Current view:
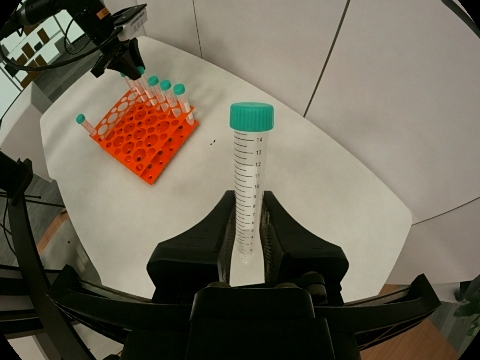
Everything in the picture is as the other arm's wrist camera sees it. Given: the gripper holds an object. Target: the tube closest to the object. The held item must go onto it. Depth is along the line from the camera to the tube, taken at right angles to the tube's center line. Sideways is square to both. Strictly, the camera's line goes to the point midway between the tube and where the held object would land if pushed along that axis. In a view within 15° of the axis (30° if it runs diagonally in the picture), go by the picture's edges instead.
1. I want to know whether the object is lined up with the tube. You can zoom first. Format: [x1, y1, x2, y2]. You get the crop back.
[90, 10, 190, 110]
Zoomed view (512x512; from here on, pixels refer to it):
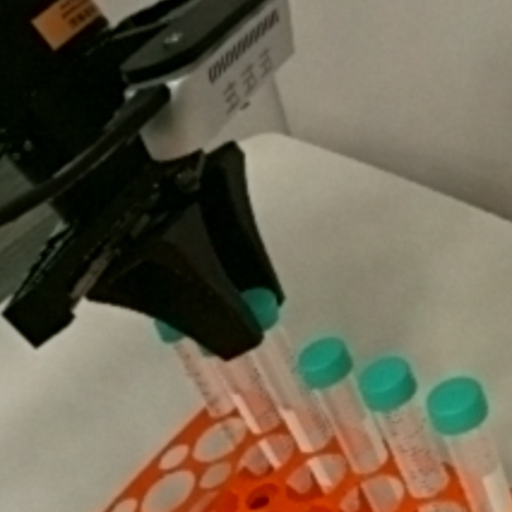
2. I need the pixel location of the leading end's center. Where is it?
(255, 321)
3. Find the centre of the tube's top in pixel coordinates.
(265, 338)
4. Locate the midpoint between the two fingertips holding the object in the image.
(258, 329)
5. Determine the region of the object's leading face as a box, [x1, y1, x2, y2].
[230, 306, 280, 337]
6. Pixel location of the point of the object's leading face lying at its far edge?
(249, 309)
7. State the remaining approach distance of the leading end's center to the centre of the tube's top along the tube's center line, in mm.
7.6 mm
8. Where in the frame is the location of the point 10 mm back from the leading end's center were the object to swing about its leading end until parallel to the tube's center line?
(246, 303)
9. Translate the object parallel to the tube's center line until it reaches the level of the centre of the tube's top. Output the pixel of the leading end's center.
(261, 334)
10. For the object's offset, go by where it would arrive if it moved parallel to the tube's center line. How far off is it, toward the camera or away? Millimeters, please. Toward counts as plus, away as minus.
-4.2 mm
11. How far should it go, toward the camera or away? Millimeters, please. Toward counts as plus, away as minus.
+4.2 mm
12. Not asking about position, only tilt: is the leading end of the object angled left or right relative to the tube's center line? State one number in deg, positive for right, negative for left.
-9
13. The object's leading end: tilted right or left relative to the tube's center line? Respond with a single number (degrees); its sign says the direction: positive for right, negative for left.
-9
